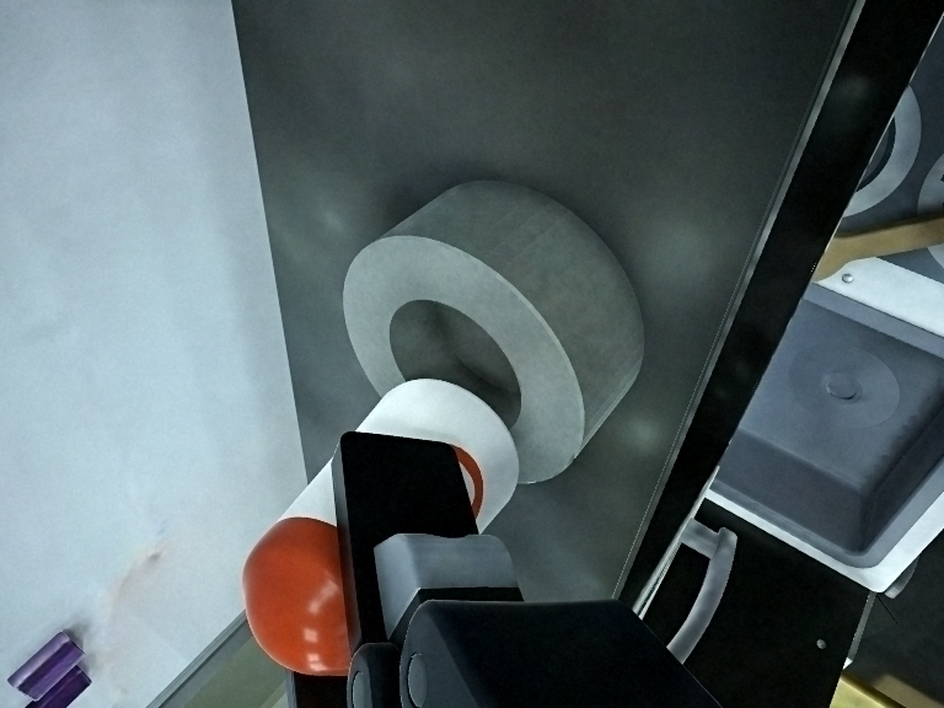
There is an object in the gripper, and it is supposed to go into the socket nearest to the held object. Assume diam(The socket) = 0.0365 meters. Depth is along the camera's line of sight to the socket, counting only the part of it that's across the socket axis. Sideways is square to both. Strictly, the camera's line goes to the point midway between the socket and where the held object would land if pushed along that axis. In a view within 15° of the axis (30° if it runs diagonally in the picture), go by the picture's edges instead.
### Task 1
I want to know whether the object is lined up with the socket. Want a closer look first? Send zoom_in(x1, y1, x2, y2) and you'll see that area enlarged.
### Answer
zoom_in(90, 158, 640, 708)
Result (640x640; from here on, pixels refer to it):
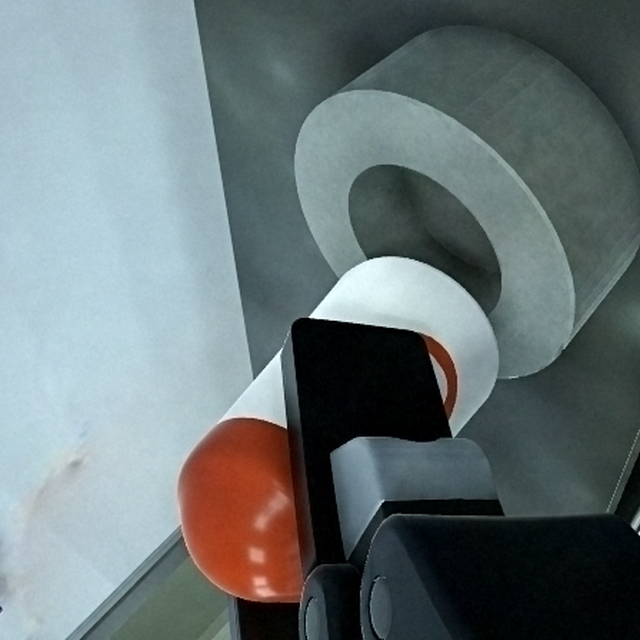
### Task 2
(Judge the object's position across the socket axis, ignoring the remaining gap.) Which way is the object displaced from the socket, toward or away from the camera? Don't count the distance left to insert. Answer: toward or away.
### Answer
away
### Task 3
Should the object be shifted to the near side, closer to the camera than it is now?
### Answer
Yes
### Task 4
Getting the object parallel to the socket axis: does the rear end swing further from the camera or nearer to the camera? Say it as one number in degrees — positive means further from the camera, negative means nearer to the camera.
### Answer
+16
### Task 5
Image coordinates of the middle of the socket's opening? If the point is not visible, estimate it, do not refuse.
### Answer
[421, 246]
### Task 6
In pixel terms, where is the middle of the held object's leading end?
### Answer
[415, 335]
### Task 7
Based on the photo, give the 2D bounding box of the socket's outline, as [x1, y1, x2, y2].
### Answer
[348, 165, 501, 322]
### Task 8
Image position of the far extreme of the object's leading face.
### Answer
[369, 380]
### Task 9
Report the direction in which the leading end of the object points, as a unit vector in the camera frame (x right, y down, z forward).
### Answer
[0.42, -0.43, 0.80]
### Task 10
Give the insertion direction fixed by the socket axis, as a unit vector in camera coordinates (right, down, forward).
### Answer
[0.58, -0.55, 0.60]
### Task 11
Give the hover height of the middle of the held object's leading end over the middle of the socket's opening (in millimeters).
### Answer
10
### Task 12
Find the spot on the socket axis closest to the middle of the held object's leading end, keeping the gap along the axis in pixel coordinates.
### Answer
[388, 277]
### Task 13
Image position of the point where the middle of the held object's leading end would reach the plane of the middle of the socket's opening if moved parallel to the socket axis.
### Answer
[445, 304]
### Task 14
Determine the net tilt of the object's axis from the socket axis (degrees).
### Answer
16
